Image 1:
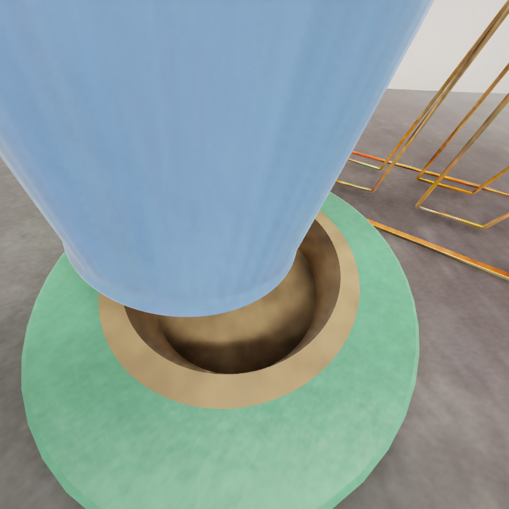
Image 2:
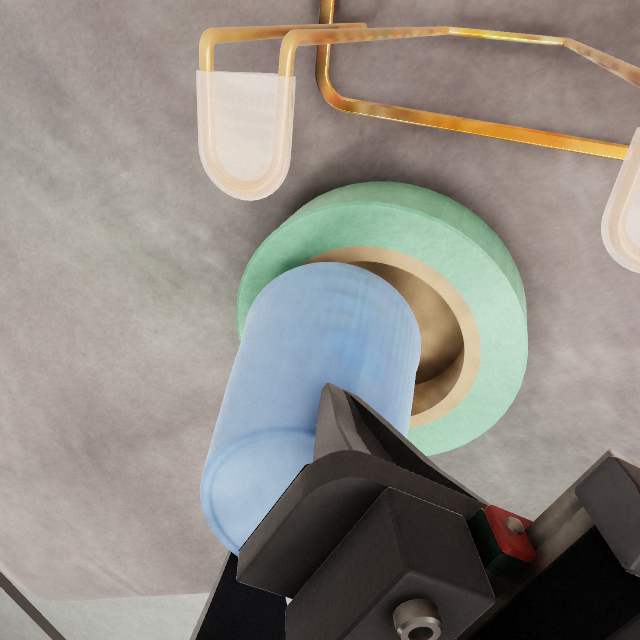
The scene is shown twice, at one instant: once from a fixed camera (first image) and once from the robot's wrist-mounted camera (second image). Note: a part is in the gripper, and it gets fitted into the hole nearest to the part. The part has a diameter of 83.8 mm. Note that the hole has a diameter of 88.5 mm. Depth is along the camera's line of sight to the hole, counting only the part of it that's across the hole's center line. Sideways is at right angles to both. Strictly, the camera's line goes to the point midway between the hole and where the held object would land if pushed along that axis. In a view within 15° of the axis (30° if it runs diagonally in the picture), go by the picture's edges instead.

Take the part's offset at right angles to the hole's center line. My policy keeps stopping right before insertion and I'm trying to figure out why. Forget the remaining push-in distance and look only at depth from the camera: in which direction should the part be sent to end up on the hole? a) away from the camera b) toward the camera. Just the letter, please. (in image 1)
b
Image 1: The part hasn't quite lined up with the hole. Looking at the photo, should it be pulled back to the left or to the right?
It should be pulled back to the right.
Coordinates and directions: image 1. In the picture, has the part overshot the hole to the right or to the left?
It has overshot to the left.
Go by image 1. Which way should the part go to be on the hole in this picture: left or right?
right
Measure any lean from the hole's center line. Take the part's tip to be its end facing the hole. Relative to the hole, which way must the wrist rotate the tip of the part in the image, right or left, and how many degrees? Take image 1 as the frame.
Right, 13 degrees
